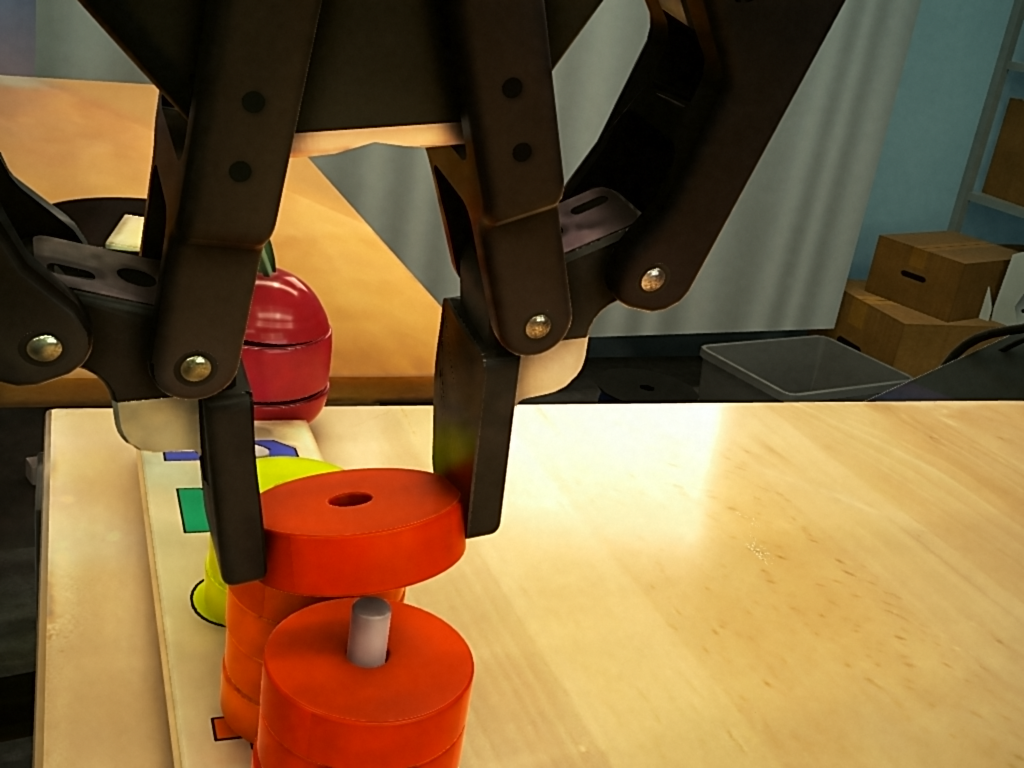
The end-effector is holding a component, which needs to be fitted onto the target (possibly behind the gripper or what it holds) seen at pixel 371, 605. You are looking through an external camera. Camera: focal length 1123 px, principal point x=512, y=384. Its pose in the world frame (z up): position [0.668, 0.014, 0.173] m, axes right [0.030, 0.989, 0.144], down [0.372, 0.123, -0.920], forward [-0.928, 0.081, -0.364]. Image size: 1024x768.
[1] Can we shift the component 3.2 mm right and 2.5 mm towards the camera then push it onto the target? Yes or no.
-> No. Swing the component's back end 10° right and 10° towards the camera, pivoting on its leading end. Then make that move, and push it straight on.

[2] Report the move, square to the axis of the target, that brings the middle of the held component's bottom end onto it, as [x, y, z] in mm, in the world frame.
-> [2.4, 3.3, 0.0]

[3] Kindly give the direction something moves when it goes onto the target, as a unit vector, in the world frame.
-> [0.00, 0.00, -1.00]

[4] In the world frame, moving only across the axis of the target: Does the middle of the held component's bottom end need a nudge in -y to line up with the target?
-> no

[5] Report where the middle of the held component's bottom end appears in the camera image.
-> x=358, y=555

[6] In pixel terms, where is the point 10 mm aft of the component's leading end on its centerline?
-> x=354, y=499

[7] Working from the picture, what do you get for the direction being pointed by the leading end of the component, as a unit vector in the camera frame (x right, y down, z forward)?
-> [0.05, 0.98, 0.21]

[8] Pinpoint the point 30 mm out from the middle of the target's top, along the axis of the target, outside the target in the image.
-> x=390, y=449

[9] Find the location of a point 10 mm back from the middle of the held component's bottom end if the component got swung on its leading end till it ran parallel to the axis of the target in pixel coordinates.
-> x=364, y=503

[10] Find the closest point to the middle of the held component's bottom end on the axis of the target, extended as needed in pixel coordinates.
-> x=376, y=564

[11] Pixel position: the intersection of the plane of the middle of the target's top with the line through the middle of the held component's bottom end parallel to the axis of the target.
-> x=354, y=596

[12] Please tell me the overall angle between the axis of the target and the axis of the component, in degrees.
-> 14°
